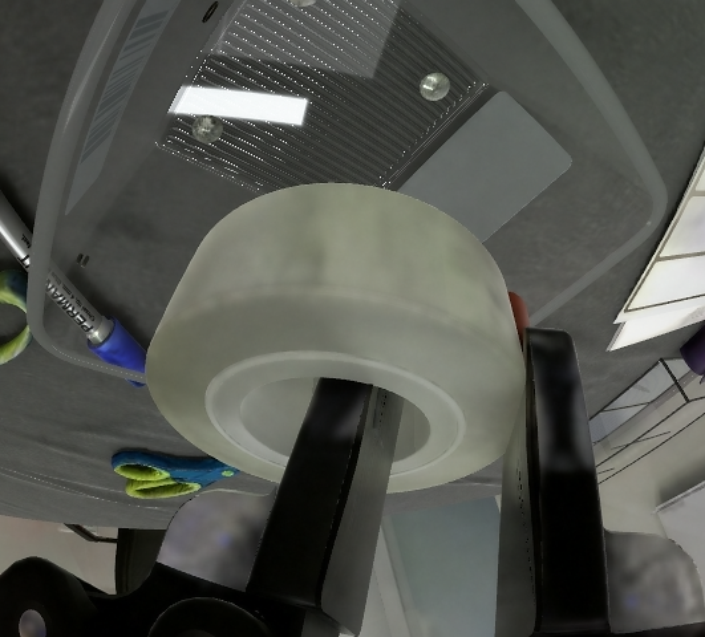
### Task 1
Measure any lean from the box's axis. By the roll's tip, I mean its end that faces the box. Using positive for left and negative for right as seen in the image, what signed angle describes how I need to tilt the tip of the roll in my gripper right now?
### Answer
13°
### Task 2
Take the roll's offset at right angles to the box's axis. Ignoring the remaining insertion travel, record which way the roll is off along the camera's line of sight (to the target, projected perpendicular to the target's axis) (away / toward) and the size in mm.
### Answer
Away, 4.3 mm
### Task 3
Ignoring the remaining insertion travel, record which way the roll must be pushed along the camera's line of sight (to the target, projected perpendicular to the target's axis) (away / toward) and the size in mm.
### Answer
Toward, 4.3 mm
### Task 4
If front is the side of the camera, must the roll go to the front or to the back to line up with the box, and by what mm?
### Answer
To the front, 4.3 mm.
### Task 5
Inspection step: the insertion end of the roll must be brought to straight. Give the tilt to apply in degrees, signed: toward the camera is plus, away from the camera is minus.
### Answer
6°
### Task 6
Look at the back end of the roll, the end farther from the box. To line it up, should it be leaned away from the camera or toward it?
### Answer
Away
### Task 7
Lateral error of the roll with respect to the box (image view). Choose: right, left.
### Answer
Left
